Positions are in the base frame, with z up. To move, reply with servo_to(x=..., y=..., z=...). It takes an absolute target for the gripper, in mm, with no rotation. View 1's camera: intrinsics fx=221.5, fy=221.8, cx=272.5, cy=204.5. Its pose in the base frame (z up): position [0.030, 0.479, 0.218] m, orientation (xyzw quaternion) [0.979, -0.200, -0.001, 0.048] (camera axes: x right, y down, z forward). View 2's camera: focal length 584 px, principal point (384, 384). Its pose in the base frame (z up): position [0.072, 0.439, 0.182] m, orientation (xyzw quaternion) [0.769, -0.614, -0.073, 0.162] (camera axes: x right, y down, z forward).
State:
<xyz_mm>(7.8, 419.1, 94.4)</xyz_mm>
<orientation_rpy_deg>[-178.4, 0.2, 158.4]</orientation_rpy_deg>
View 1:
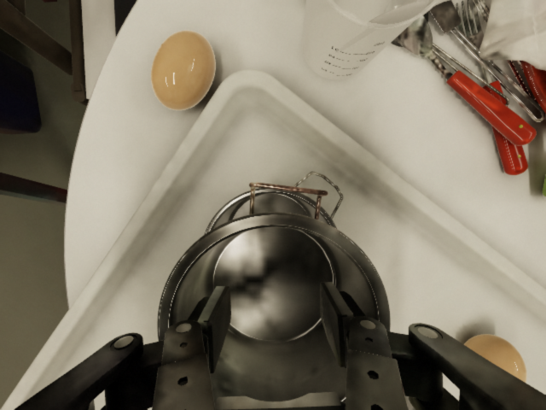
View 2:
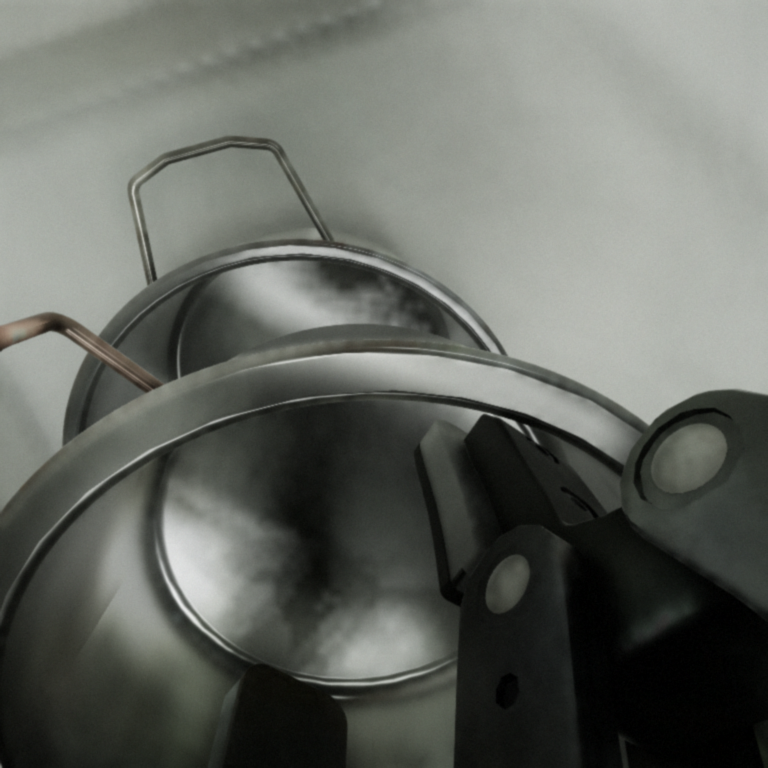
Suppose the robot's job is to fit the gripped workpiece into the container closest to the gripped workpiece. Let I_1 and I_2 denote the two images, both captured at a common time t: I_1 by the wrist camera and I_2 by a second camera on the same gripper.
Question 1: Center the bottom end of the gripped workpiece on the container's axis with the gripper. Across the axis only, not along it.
servo_to(x=12.4, y=430.9, z=94.4)
